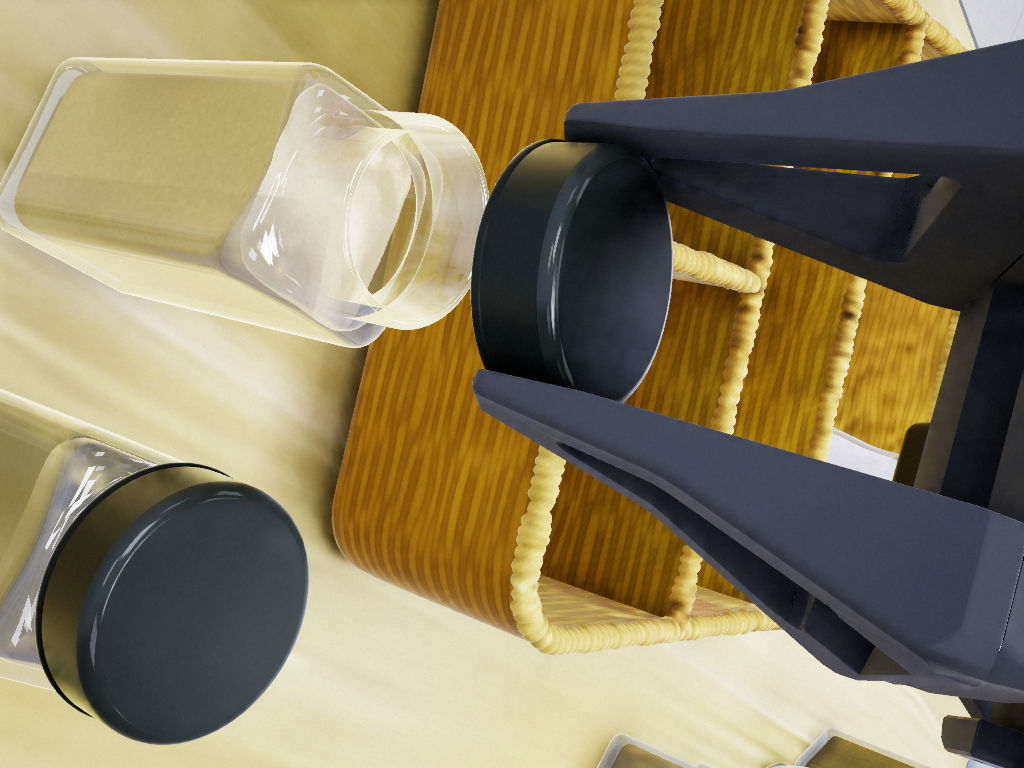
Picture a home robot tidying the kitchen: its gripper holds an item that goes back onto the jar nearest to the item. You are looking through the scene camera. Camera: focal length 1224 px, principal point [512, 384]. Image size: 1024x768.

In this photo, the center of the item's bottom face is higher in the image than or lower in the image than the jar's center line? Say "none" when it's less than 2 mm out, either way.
Lower
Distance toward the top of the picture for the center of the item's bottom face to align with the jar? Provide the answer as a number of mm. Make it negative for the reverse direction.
5.1
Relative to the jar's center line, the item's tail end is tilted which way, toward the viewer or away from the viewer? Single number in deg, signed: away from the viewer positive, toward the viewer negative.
8.2
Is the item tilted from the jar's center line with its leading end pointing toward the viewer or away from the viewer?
Toward
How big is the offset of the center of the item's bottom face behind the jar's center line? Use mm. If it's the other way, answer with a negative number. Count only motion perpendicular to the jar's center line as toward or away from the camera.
2.6
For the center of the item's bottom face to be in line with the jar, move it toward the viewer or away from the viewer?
Toward
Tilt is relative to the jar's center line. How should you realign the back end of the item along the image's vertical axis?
Tilt it down
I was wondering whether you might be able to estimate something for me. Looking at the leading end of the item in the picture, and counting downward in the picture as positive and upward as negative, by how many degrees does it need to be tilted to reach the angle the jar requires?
-3.5°
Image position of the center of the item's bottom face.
[544, 275]
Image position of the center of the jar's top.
[421, 224]
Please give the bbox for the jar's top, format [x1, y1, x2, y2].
[340, 114, 493, 330]
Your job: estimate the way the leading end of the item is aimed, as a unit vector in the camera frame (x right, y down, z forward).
[-0.84, -0.13, 0.52]
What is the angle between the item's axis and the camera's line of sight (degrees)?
59.6
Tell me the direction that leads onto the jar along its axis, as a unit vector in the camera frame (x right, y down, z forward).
[-0.75, -0.19, 0.63]
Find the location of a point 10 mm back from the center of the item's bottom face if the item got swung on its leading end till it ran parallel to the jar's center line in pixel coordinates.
[593, 283]
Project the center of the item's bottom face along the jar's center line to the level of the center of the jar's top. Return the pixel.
[427, 255]
